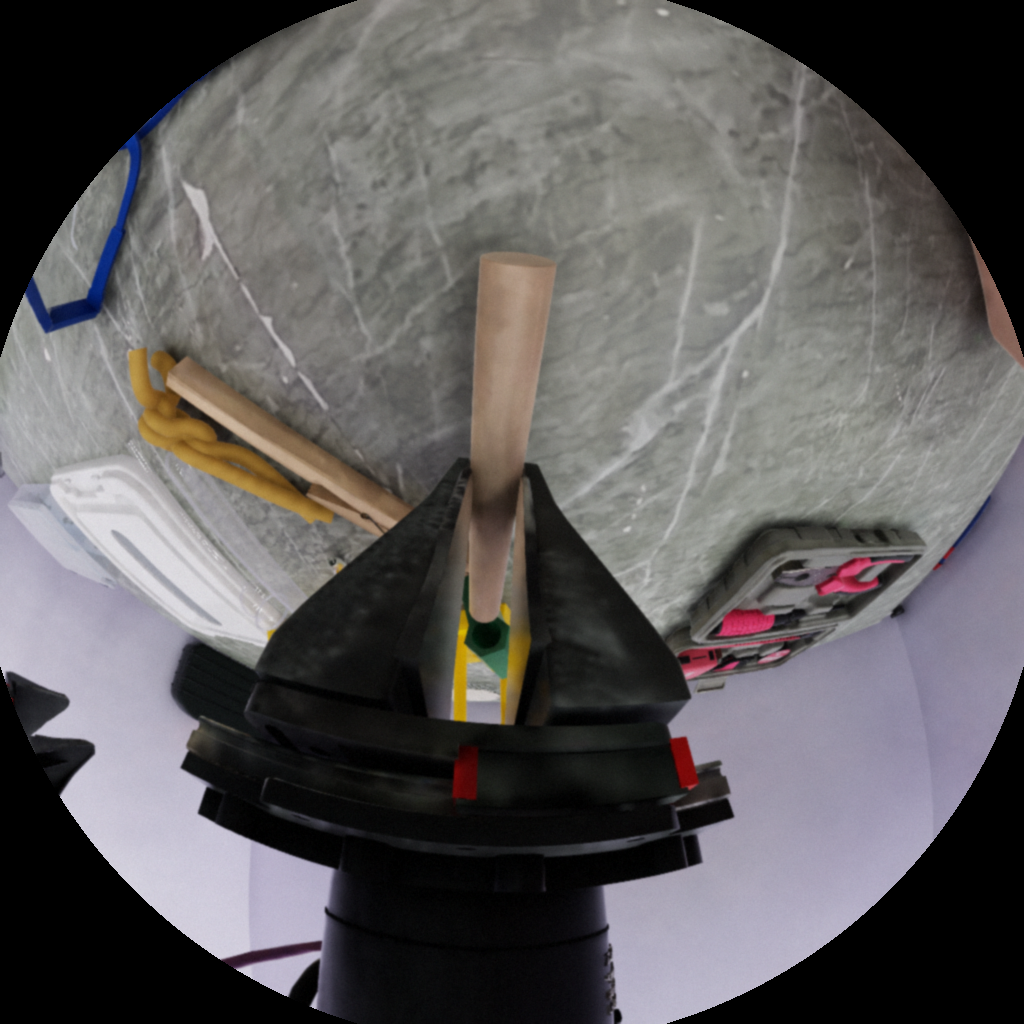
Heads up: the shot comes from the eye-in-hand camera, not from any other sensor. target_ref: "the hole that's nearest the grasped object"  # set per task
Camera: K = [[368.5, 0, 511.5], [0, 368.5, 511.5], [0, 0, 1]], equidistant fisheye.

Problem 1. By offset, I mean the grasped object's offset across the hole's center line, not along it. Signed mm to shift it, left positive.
2.8 mm
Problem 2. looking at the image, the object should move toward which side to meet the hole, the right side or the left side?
the left side
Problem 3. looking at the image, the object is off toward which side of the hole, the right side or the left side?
the right side
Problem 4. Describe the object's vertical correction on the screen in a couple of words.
Move it down
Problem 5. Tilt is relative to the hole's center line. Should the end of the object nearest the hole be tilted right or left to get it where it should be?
right
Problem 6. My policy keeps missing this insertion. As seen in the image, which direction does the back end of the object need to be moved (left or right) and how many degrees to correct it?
Left, 18.4 degrees
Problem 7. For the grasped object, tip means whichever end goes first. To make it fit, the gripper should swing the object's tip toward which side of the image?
Right
